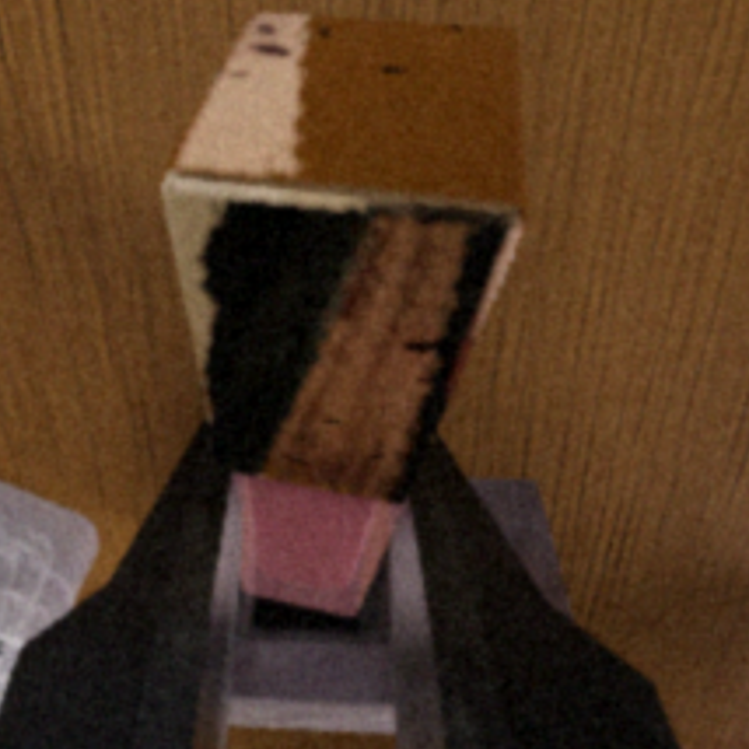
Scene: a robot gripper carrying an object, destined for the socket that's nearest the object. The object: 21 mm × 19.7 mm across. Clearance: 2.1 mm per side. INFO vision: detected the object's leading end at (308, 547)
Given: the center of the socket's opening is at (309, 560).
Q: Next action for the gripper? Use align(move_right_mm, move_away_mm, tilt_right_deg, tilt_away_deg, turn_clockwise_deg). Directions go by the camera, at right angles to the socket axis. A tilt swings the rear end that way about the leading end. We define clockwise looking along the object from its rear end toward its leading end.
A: align(0.4, 0.0, 0, 1, -10)
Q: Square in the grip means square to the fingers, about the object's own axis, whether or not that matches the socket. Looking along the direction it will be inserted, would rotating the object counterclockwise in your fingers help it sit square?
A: Yes
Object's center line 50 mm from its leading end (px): (327, 384)
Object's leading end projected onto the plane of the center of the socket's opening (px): (307, 560)
